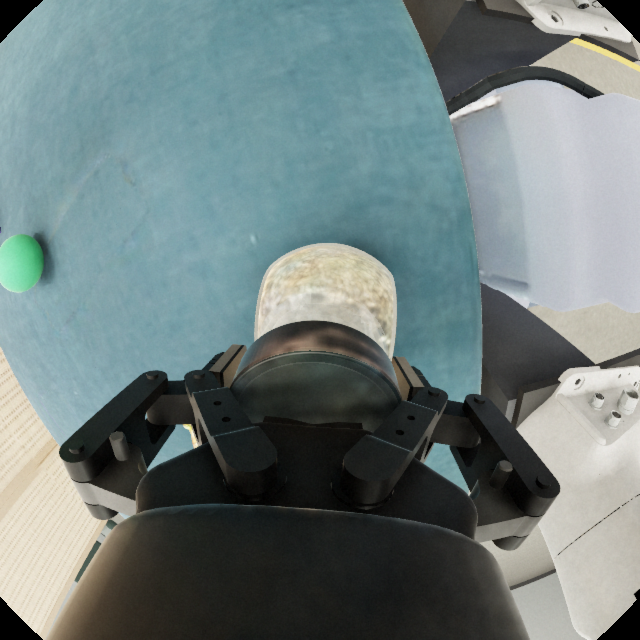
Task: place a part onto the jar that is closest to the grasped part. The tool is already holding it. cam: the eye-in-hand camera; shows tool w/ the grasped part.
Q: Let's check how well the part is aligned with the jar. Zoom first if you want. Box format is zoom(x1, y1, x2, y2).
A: zoom(200, 240, 450, 490)
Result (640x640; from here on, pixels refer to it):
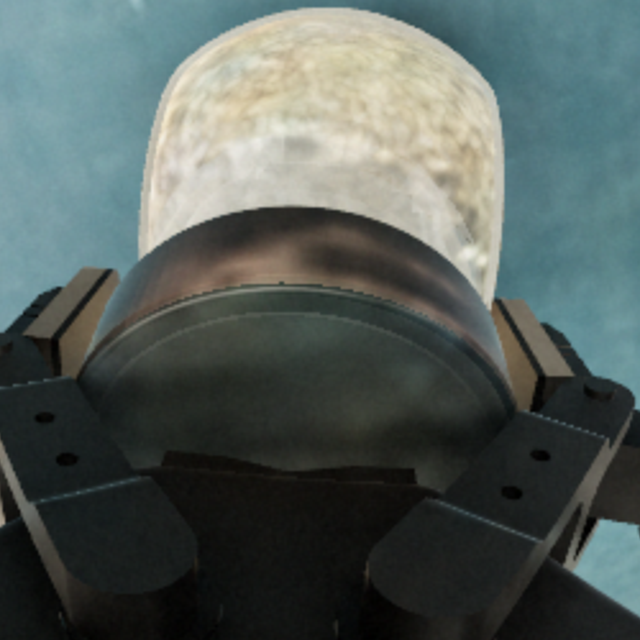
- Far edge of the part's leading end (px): (273, 516)
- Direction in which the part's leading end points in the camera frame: [0.03, -0.44, 0.90]
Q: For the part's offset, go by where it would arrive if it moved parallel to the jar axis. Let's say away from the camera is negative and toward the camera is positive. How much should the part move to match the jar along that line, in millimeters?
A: +1.4 mm
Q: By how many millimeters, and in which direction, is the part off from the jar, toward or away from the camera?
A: 1.4 mm away from the camera
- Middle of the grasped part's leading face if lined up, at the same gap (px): (296, 380)
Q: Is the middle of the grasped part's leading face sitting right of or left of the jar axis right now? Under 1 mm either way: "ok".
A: ok
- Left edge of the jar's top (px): (121, 326)
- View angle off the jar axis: 35.4°
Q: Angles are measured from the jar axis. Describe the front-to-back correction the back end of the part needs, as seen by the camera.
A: Leaning toward the camera
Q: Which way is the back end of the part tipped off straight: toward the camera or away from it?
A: The back end is tipped away from the camera.
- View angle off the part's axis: 40.3°
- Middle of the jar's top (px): (299, 359)
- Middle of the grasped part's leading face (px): (297, 387)
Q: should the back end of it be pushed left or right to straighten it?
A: left
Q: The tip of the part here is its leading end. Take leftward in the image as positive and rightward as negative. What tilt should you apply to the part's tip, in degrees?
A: -3.9°
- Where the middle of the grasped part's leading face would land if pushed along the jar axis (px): (300, 366)
